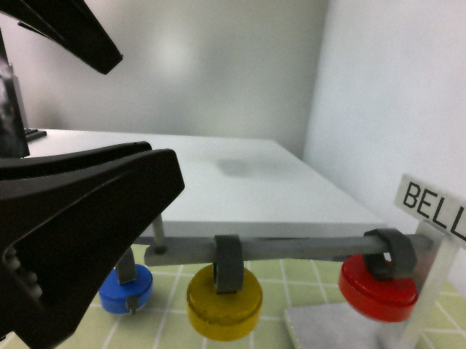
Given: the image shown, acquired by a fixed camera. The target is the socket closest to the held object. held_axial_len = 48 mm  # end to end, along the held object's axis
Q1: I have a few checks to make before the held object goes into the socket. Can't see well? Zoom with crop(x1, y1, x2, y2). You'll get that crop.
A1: crop(110, 190, 210, 290)
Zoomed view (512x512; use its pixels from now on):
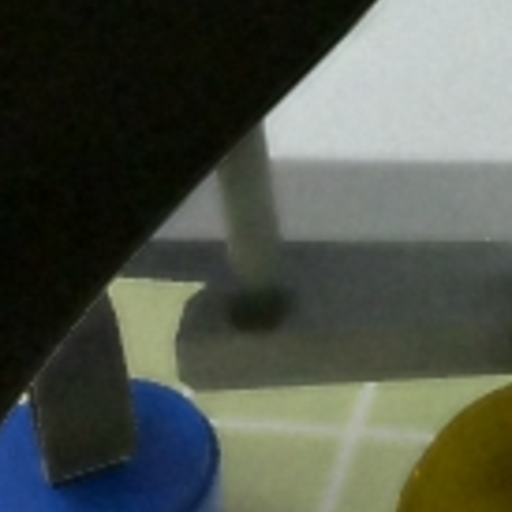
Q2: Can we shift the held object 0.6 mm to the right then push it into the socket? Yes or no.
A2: No. That move goes the wrong way. Tilt the held object's back end 5 degrees to the right, pivoting on its leading end. Shift the held object 0.6 mm to the left. Then guide it straight in.
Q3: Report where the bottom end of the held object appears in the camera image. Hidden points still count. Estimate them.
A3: (263, 290)
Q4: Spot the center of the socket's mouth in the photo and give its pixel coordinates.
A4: (257, 308)
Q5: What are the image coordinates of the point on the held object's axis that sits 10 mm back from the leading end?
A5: (249, 209)
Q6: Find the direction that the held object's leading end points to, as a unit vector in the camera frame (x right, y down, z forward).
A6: [0.03, 0.93, 0.36]
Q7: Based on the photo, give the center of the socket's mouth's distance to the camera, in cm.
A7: 14.7 cm
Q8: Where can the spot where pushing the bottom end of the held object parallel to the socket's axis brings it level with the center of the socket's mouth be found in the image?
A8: (264, 306)
